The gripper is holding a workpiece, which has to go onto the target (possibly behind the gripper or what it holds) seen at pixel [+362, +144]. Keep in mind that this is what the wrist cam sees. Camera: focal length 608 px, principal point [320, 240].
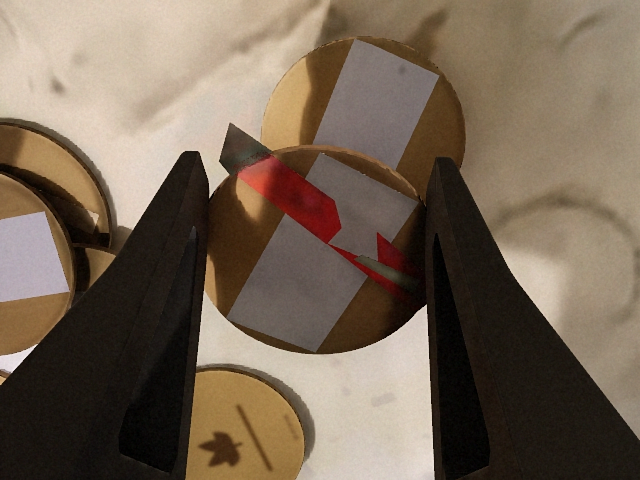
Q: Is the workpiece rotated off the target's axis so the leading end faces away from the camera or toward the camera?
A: toward
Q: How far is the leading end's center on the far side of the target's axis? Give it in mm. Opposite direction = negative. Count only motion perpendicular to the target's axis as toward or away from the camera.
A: 18
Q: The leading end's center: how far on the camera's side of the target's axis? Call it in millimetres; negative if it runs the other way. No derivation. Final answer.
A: -18
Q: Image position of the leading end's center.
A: [316, 257]
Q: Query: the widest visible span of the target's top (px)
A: 207 px
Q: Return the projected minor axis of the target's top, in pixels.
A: 199 px
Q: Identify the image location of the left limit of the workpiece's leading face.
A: [196, 257]
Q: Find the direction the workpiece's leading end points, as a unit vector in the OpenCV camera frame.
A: [0.03, -0.51, 0.86]
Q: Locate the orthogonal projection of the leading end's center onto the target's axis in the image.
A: [367, 183]
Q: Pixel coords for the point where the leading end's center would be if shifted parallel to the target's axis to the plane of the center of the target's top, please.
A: [320, 207]
